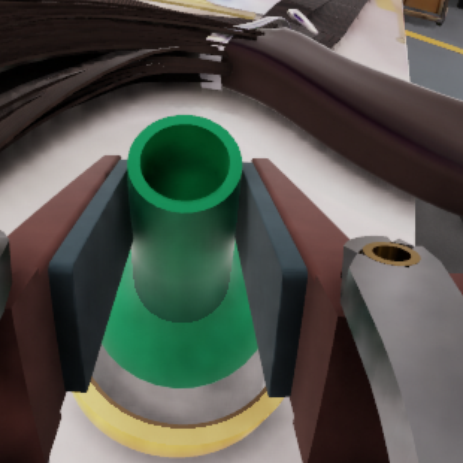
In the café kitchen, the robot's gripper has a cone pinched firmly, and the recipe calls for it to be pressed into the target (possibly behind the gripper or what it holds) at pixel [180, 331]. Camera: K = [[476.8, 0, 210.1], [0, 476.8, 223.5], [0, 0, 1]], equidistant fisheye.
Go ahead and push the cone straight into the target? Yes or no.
No. Tilt the cone's top 17° further from the camera, pivoting on its lower end. Shift the cone 6.5 mm nearer to the camera. Then push it straight in.
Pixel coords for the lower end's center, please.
(181, 296)
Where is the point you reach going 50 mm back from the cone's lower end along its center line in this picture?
(183, 248)
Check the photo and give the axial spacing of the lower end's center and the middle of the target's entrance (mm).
15.9 mm
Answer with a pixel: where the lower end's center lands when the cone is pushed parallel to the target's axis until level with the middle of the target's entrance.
(180, 317)
